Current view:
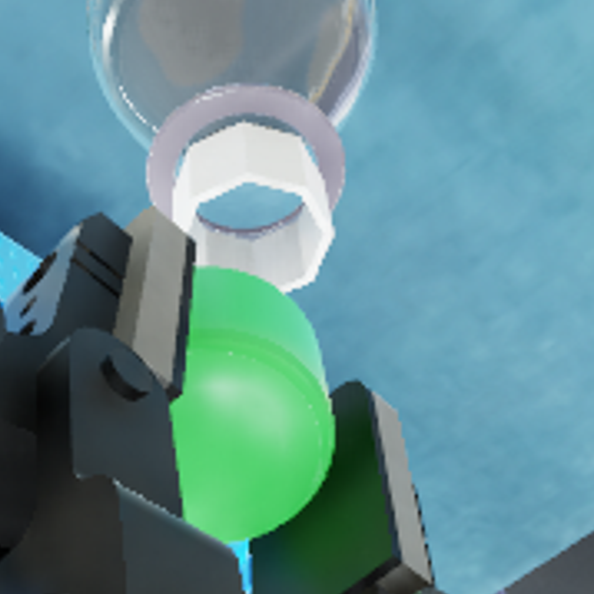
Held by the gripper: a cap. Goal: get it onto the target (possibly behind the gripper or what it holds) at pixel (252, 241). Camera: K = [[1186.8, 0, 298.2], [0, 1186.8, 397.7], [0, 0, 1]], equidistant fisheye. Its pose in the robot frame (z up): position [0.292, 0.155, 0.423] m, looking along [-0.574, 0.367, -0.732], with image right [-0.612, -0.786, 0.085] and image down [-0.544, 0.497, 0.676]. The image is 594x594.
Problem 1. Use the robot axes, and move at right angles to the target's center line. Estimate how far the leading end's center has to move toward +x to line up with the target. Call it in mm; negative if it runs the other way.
-8.0
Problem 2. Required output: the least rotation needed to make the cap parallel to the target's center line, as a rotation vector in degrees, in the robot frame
[-7, -9, 0]
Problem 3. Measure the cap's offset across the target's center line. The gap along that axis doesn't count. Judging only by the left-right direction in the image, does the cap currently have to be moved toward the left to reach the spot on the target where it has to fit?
No
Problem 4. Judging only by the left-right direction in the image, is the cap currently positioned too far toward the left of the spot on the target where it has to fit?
Yes
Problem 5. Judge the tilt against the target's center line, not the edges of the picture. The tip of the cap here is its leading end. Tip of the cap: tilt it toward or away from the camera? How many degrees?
Toward, 11.9°
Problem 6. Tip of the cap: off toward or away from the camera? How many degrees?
Away, 11.9°
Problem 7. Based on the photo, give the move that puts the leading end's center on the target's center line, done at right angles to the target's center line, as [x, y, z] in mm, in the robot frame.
[-8.0, -4.1, 0.0]
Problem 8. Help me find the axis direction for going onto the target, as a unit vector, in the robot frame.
[0.00, 0.00, -1.00]
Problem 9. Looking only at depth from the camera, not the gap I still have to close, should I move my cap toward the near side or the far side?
Toward the far side.
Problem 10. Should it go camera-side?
No.
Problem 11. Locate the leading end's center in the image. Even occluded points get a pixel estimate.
(205,371)
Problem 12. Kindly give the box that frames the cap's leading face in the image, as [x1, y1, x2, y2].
[90, 266, 319, 467]
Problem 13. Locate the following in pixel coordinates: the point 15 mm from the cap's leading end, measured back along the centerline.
(207,432)
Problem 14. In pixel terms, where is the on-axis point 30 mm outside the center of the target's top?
(265,366)
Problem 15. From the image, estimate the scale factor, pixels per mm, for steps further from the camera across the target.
5.2
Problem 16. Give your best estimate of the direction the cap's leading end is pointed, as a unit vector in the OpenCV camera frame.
[-0.08, -0.51, 0.86]
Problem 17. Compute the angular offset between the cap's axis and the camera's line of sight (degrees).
29.4 degrees
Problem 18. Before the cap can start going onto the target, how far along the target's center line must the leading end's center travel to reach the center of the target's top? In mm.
34.7 mm
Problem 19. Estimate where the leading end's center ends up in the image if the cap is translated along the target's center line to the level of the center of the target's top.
(200,224)
